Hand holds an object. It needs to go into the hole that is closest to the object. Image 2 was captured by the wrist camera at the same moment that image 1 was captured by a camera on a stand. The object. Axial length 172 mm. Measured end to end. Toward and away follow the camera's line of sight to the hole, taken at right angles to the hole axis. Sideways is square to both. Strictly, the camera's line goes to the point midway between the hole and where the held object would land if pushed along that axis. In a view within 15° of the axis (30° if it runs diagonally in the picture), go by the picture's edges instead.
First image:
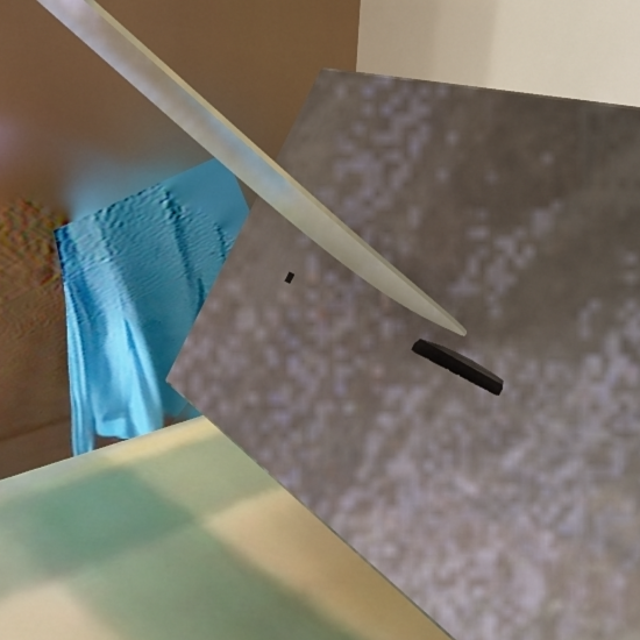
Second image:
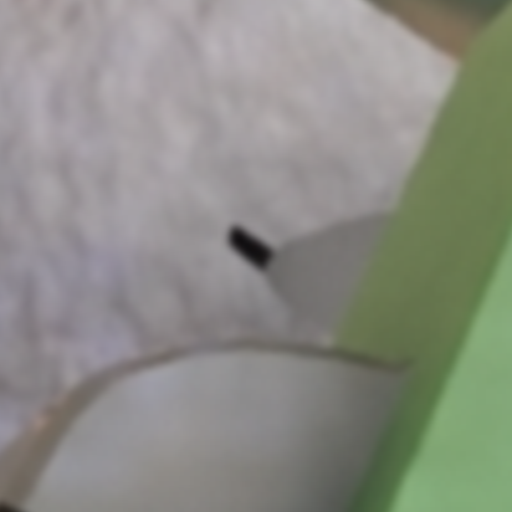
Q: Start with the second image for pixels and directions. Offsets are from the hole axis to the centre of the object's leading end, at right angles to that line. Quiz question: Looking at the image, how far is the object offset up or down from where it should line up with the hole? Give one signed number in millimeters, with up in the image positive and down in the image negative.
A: -3 mm
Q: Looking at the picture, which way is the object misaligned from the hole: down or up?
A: Down
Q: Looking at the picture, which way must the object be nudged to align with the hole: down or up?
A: Up
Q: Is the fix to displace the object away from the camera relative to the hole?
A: Yes
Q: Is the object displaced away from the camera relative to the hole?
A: No
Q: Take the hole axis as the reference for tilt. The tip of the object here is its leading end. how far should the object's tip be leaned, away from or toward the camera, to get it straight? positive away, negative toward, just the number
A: -5°
